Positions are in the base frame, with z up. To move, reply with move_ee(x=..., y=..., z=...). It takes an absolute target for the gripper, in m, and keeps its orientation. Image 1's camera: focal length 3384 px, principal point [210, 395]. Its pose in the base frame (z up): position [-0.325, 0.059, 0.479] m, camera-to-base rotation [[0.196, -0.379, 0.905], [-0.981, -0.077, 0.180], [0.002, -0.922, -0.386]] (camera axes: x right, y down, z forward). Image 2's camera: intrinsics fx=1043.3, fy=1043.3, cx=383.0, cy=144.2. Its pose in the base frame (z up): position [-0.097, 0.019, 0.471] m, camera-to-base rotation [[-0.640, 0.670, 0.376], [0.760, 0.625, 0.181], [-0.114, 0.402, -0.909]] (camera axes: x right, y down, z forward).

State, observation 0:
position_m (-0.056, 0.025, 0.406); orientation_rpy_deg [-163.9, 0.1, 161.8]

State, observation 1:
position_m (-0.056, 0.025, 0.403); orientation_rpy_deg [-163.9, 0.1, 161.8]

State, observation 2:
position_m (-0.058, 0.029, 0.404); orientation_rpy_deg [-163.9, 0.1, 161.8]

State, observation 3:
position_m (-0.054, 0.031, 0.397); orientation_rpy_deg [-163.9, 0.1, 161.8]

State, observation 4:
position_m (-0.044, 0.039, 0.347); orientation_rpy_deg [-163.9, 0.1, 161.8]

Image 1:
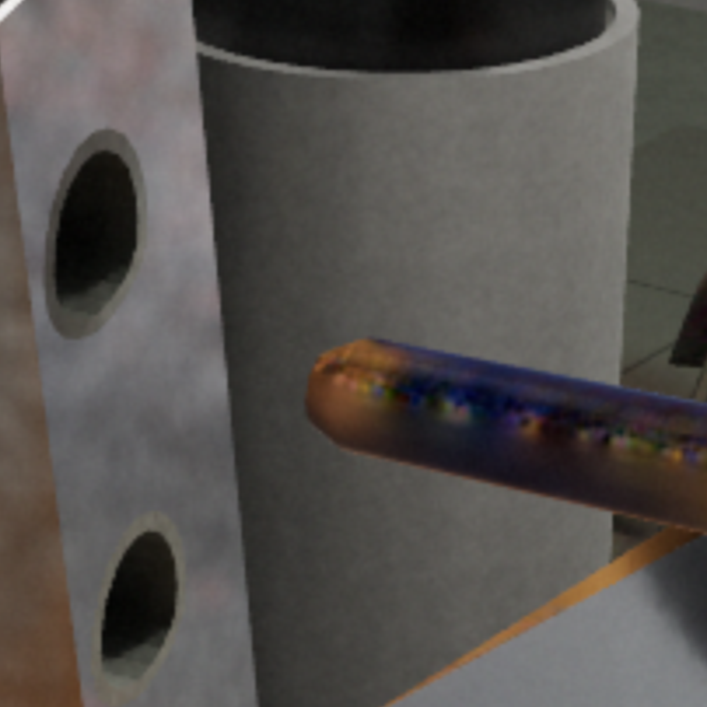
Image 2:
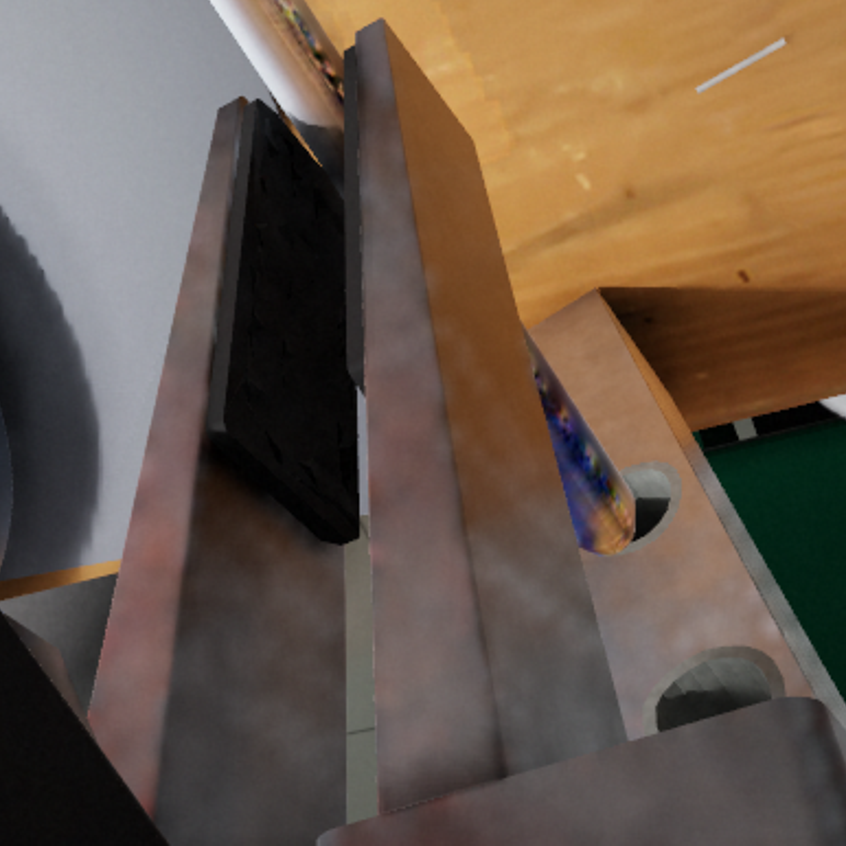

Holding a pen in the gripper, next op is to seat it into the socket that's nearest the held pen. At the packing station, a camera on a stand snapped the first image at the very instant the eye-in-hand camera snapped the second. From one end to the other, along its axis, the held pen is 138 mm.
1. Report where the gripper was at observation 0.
(-0.056, 0.025, 0.406)
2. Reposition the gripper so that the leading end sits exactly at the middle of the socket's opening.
move_ee(x=-0.039, y=0.063, z=0.359)
